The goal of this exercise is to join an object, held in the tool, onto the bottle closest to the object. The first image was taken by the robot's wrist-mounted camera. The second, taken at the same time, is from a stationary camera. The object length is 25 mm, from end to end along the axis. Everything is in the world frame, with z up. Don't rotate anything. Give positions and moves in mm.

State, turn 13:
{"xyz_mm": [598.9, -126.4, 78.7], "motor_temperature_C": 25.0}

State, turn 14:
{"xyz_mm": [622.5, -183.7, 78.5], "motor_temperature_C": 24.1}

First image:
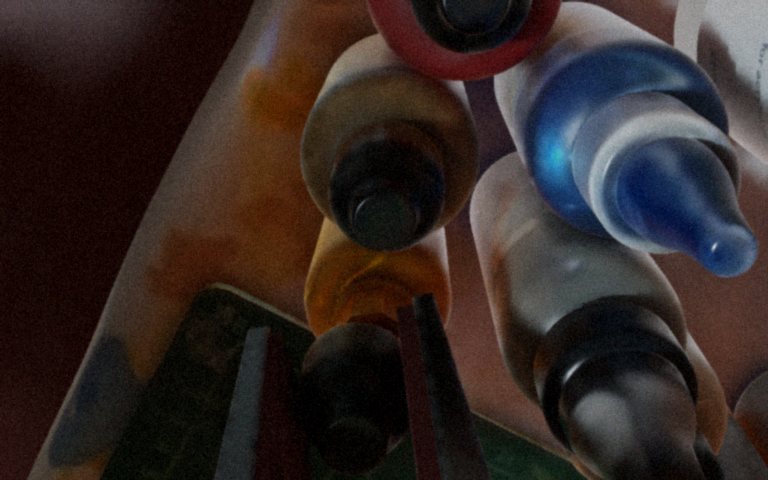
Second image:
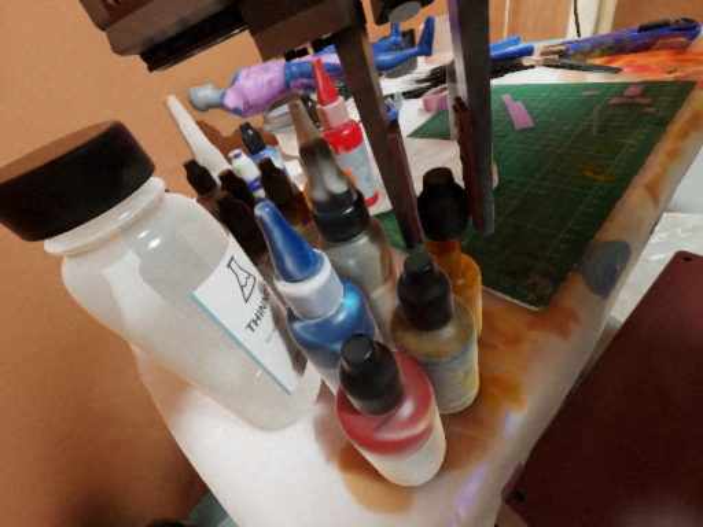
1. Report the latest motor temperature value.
24.1 C
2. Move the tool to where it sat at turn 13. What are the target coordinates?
[598.9, -126.4, 78.7]
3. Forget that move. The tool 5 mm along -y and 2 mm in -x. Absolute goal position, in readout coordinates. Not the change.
[620.5, -188.7, 78.5]
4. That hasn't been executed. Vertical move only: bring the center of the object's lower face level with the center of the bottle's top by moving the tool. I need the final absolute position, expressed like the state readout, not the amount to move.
[622.5, -183.7, 67.1]
